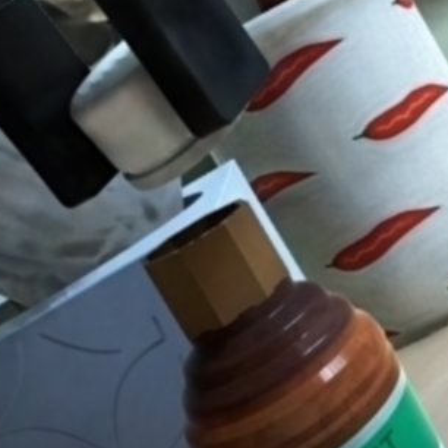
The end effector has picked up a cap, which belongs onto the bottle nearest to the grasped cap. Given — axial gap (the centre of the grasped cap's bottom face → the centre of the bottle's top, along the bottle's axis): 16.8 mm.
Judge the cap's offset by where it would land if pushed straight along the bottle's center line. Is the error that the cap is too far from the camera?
No
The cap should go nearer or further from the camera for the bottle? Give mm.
Further, 4 mm.
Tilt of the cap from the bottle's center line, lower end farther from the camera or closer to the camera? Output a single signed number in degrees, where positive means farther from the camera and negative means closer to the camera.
+15.1
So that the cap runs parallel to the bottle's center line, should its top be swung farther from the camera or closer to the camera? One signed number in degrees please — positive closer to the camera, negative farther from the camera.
-15.1
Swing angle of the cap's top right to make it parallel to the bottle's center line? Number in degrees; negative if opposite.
+12.9
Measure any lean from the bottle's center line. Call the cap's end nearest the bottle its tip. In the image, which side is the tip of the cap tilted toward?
Right
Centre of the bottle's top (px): (193, 231)
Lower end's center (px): (193, 132)
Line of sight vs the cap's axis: 72.0 degrees
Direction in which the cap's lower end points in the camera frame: [0.61, 0.70, 0.39]
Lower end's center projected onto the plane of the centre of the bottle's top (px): (238, 207)
